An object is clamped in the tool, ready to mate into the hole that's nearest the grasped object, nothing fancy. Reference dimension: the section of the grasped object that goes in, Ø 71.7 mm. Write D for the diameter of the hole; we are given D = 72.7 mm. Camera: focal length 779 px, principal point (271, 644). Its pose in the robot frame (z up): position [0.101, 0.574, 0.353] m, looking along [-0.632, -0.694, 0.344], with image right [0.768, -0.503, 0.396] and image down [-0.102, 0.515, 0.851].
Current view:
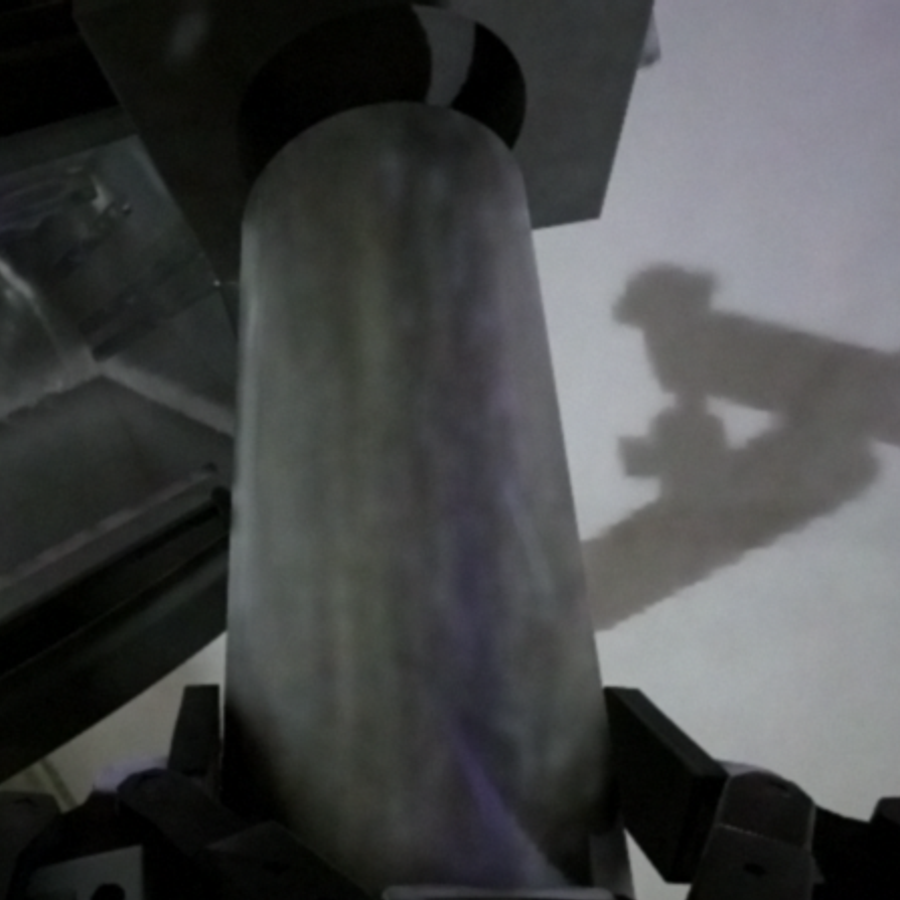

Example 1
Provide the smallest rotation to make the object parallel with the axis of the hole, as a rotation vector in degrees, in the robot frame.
[8, -4, 3]

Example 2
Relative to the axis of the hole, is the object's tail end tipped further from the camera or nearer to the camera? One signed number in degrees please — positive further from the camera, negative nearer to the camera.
-9

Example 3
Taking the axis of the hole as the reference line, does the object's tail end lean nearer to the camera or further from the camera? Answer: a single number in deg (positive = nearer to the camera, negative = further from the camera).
9

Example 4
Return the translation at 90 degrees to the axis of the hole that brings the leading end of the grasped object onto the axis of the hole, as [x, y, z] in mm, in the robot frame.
[1.6, 2.0, -1.4]

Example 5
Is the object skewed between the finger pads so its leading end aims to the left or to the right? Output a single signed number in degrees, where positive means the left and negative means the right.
1

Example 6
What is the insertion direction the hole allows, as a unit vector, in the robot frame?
[0.00, -0.58, -0.81]

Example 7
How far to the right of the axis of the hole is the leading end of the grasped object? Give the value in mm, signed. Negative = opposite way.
-0.2

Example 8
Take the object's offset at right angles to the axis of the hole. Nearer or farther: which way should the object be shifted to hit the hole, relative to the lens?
Nearer

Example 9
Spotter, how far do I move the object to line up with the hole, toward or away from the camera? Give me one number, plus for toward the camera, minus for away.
+2.9 mm

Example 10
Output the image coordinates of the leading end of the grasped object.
(380, 230)

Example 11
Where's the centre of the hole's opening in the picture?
(376, 138)

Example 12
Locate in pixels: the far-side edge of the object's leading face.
(385, 323)

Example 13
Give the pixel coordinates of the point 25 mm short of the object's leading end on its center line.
(384, 312)

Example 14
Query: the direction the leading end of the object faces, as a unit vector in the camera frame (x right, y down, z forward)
[0.00, -0.96, 0.29]

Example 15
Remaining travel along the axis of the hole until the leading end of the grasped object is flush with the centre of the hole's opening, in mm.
23.3 mm

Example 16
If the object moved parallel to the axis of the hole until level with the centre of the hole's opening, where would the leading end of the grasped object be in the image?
(376, 147)

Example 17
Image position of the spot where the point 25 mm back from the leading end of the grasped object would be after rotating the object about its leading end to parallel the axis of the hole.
(385, 322)
